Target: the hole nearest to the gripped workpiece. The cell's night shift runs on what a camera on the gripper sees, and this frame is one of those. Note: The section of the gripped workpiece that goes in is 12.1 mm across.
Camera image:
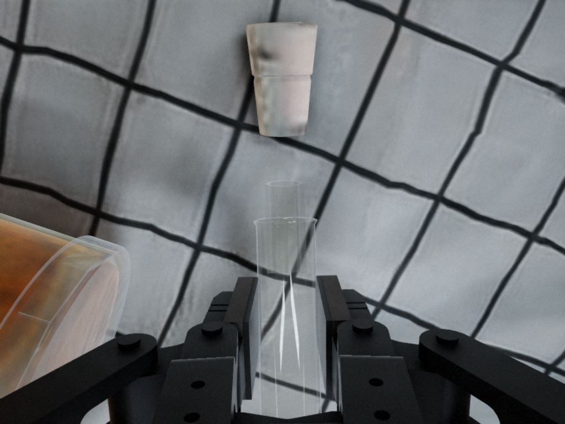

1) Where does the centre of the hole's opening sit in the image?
[283, 133]

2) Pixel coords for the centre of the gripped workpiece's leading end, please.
[284, 183]

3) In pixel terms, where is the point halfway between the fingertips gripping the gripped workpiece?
[288, 312]

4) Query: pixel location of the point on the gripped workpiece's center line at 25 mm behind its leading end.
[286, 259]

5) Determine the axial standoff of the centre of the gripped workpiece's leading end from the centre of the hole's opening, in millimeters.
17

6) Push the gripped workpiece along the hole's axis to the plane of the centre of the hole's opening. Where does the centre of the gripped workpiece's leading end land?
[283, 132]

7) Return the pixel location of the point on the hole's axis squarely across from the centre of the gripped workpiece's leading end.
[283, 185]

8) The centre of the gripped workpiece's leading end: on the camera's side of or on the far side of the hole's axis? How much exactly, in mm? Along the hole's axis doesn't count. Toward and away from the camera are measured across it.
Hard to tell from this view: somewhere between 4 mm to the camera's side and 6 mm to the far side. I'd look again from closer, or from another side.

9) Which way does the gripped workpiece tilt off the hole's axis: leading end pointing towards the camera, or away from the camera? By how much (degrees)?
24° away

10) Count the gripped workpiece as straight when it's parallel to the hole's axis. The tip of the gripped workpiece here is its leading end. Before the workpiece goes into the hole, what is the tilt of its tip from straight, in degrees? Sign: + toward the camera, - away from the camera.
-24°

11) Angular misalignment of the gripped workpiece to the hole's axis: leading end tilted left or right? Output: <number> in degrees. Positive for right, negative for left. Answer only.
-1
